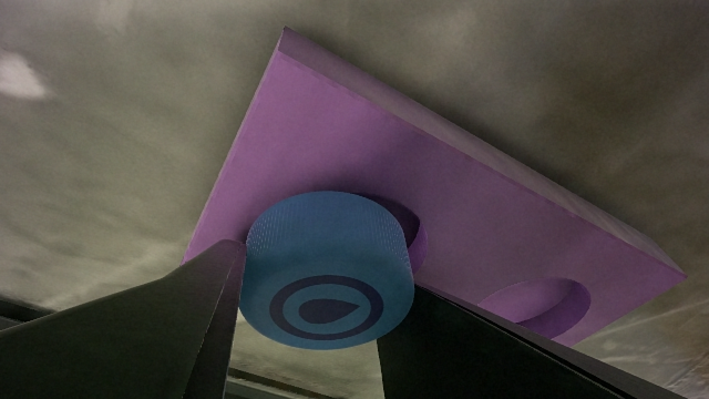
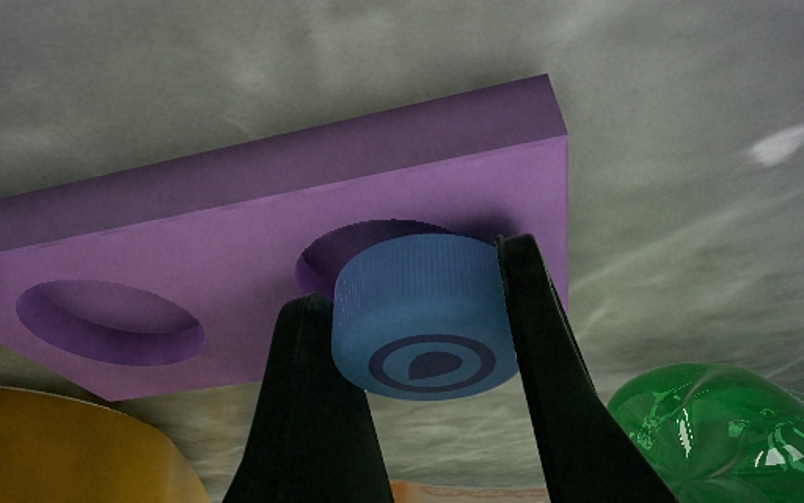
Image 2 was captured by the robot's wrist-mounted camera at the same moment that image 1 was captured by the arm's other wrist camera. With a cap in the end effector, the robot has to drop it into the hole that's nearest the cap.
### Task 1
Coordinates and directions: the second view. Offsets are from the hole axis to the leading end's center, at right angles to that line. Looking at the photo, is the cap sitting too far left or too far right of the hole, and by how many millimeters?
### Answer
Too far right, 7 mm

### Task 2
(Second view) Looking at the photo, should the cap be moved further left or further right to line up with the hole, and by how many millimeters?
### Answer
Further left, 7 mm

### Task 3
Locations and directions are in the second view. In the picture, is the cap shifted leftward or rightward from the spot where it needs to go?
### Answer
It's shifted rightward.
